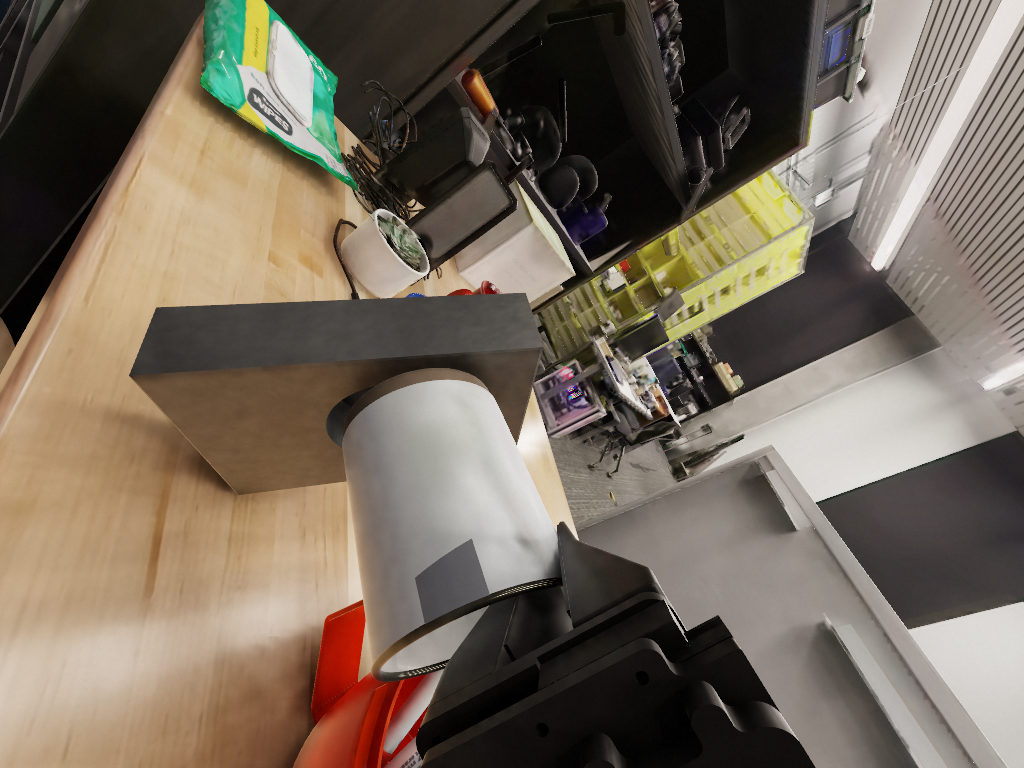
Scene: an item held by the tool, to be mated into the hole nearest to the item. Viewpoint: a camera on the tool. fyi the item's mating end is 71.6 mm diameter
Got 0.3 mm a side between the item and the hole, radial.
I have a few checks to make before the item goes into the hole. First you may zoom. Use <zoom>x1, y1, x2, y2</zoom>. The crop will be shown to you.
<zoom>150, 210, 630, 690</zoom>
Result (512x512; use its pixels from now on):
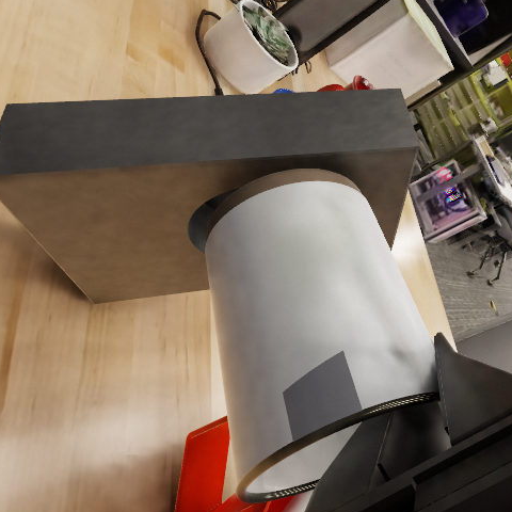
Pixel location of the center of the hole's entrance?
(268, 228)
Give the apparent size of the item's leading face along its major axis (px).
158 px
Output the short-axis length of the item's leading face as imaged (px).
92 px
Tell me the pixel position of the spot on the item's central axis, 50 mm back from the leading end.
(318, 321)
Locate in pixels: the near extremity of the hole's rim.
(263, 182)
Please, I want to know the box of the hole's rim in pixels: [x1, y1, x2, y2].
[187, 183, 343, 265]
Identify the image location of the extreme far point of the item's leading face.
(290, 262)
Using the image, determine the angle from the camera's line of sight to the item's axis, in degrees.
53°
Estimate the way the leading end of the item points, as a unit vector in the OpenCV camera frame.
[-0.36, -0.72, 0.60]
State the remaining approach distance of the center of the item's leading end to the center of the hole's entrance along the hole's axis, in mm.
9.0 mm
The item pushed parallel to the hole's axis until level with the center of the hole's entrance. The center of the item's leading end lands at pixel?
(286, 203)
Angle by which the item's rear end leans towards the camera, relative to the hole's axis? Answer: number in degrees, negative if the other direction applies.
5
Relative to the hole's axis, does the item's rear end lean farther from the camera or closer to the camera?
Closer
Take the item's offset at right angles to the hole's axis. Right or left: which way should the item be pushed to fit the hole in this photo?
It should be pushed to the left.
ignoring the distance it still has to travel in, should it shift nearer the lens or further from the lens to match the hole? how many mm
further from the lens, 19.6 mm
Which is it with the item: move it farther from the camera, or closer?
Move it farther from the camera, 19.6 mm.
